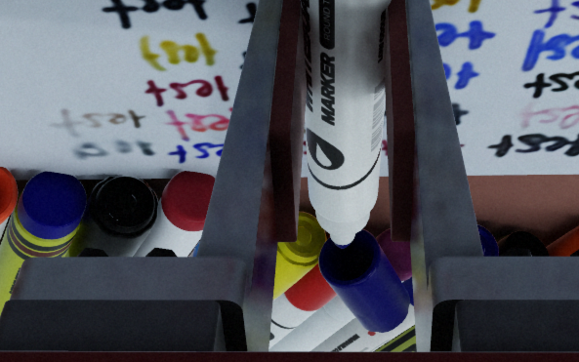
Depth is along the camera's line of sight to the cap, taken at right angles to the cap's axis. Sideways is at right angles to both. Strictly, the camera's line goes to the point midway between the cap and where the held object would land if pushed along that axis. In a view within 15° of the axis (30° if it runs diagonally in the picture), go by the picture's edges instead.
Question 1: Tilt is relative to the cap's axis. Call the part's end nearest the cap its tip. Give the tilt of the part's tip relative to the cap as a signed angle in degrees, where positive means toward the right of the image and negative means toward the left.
-15.2°
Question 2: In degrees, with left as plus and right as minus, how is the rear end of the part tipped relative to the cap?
-15.2°
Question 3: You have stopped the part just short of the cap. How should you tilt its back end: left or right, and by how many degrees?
Left, 15.2°
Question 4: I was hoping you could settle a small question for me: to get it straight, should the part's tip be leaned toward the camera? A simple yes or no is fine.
Yes
